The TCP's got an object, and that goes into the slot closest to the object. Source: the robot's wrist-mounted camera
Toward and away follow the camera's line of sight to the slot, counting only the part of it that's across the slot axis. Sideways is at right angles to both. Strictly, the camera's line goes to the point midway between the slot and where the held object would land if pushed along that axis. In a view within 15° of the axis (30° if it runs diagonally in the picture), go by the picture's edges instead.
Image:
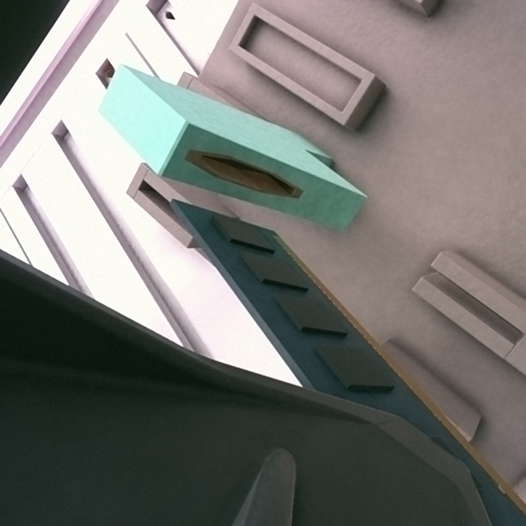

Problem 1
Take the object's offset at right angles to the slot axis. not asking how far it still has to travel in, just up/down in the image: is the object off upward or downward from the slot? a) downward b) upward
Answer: a
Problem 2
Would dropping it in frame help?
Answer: No
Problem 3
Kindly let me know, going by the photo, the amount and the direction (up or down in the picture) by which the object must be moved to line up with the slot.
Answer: Up, 11 mm
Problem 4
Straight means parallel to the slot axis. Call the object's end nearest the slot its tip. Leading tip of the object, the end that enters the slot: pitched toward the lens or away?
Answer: Away
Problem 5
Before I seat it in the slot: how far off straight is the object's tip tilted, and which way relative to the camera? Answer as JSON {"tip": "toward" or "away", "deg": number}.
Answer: {"tip": "away", "deg": 6}
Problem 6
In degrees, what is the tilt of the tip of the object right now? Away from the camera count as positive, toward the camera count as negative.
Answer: +6°
